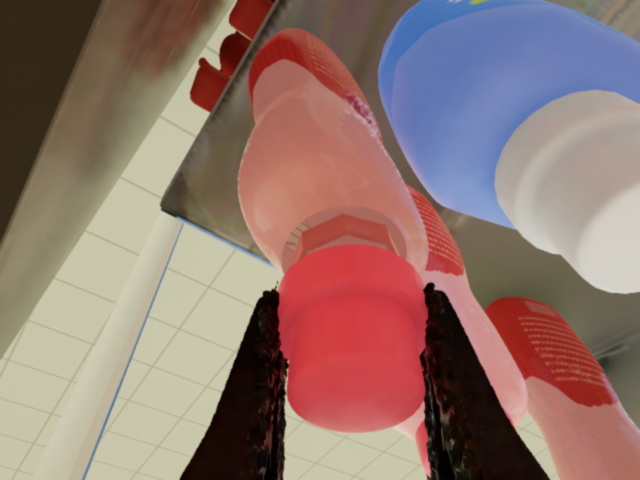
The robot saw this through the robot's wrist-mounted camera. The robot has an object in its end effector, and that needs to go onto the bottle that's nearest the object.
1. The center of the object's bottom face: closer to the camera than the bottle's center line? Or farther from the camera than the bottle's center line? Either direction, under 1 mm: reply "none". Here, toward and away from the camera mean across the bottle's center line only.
none
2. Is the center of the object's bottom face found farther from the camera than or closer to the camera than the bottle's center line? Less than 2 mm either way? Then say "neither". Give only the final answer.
neither
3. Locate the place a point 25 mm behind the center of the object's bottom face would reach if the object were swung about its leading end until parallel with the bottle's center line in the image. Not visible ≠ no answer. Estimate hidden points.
[365, 385]
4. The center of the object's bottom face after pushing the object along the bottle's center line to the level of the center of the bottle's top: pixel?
[346, 280]
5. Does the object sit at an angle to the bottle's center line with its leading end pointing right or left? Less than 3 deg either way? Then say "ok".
right
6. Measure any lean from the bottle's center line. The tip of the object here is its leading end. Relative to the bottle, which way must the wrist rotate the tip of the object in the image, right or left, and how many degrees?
Left, 5.2 degrees
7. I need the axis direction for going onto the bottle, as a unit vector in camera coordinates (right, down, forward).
[-0.07, -0.55, 0.83]
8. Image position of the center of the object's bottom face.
[350, 302]
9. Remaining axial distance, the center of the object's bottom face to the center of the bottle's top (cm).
0.89 cm
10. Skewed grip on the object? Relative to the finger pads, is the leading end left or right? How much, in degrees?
left, 0.3 deg
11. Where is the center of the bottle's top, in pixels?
[347, 279]
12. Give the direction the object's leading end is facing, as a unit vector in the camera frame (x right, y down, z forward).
[0.01, -0.61, 0.79]
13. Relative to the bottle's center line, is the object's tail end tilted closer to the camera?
no
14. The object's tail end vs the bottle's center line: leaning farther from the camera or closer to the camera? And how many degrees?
farther, 3.2 deg
